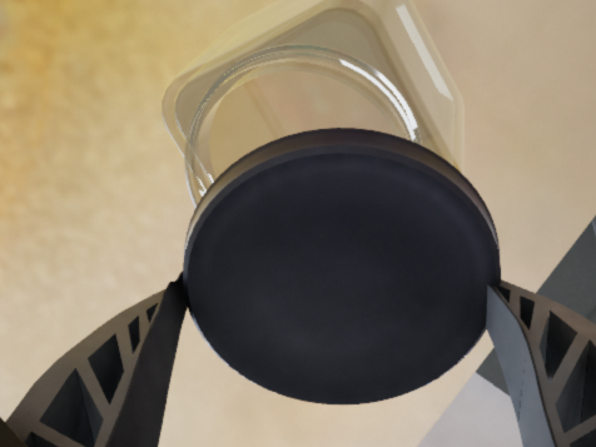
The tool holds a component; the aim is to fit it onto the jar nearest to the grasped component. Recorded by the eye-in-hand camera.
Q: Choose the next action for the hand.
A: Tilt the component's rear end 9° left and 4° to the near side, pivoting on its leading end. Move the component 18.4 mm left. Then guide it straight on.
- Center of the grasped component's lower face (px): (341, 266)
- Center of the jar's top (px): (297, 176)
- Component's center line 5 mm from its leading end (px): (341, 279)
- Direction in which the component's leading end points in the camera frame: [0.00, -0.47, 0.88]
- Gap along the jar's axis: 38.4 mm
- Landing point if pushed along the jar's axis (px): (360, 199)
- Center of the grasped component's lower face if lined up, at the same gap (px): (267, 239)
